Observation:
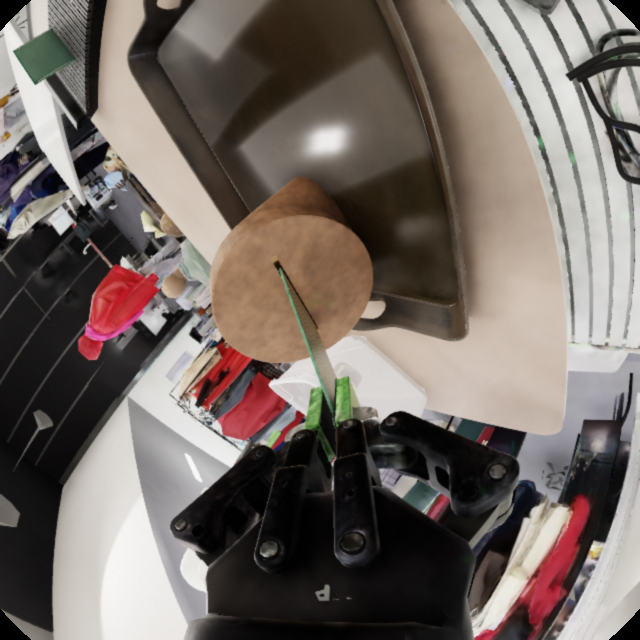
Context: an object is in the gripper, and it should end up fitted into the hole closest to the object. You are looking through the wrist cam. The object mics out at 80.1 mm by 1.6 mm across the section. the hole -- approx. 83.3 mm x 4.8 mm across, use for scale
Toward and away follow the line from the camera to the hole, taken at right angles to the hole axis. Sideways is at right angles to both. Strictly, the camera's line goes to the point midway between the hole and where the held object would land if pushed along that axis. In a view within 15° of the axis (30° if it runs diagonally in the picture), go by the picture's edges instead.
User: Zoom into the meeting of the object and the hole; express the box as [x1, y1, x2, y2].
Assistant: [230, 210, 460, 440]
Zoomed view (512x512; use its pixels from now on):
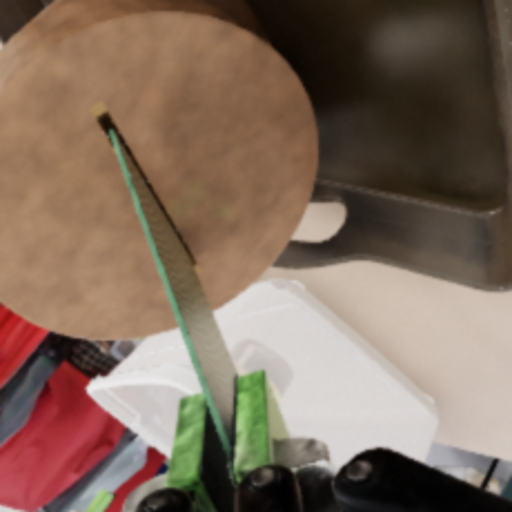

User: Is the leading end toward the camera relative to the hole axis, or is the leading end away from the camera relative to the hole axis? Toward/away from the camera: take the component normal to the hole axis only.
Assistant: toward
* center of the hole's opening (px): [151, 198]
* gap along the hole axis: 7 mm

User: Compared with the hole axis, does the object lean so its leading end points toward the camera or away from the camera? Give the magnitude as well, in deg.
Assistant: toward, 10.0°

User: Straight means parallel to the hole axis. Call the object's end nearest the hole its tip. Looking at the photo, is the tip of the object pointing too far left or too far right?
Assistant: It's pointing too far right.

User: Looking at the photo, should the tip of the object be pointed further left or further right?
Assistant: It should be pointed further left.
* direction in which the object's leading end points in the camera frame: [-0.31, -0.72, 0.62]
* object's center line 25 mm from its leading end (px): [173, 250]
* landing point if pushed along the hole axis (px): [148, 192]

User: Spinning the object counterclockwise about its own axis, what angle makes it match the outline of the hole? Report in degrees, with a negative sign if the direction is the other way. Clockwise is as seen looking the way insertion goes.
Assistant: +0.5
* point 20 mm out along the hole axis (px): [167, 226]
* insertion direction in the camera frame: [-0.35, -0.56, 0.75]
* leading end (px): [154, 201]
